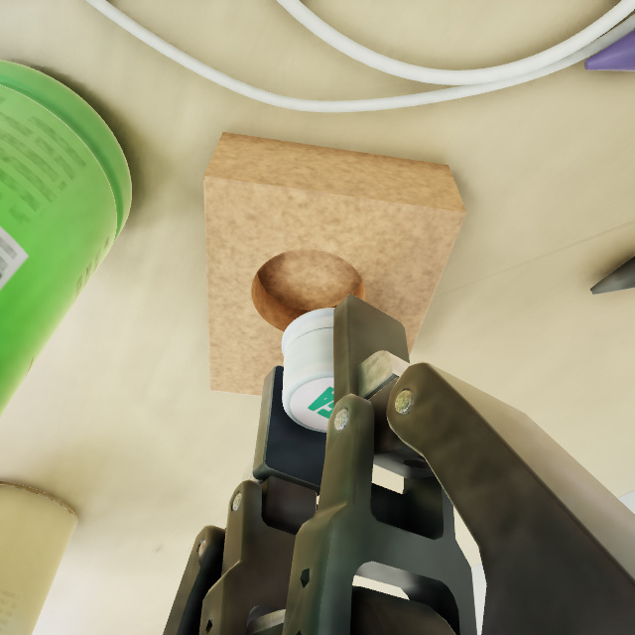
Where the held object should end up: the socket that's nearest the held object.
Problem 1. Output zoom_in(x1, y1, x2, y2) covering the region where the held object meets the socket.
zoom_in(170, 160, 470, 460)
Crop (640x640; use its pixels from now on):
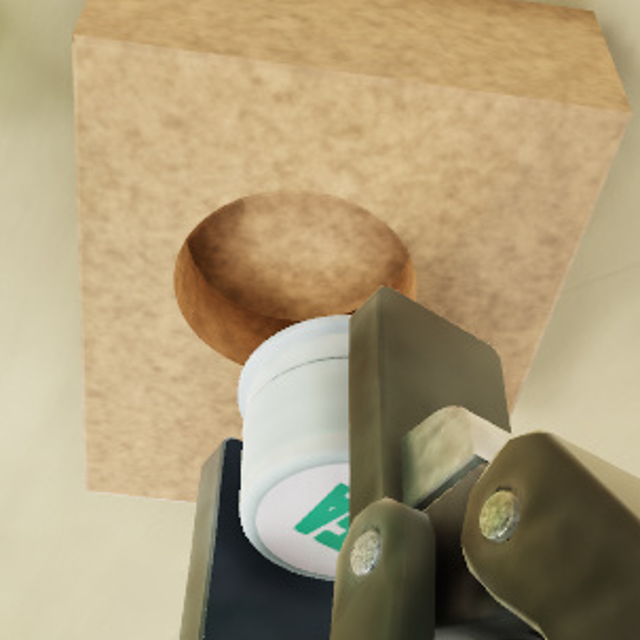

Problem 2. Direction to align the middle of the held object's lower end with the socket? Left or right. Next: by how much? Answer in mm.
9 mm left

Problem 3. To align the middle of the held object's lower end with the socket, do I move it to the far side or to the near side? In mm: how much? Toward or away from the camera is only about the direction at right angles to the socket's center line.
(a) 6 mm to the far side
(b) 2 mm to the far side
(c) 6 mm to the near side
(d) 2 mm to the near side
c

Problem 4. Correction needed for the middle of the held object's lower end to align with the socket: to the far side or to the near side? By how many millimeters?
6 mm to the near side

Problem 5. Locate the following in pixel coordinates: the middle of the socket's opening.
(295, 290)

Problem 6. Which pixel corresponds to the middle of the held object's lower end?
(347, 394)

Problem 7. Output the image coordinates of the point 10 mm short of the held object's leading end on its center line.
(348, 445)

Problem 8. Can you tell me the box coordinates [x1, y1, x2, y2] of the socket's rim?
[173, 190, 416, 376]

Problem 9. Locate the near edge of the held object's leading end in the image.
(353, 313)

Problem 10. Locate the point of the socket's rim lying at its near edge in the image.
(296, 189)

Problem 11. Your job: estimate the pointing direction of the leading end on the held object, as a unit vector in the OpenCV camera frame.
[0.01, -0.69, 0.73]

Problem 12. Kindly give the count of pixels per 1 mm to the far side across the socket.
4.8

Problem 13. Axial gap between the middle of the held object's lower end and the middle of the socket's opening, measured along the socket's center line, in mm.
16 mm

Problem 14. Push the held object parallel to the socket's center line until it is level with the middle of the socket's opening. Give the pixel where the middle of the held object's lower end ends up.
(348, 323)

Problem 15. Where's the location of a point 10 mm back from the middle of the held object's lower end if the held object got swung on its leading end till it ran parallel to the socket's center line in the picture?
(347, 445)
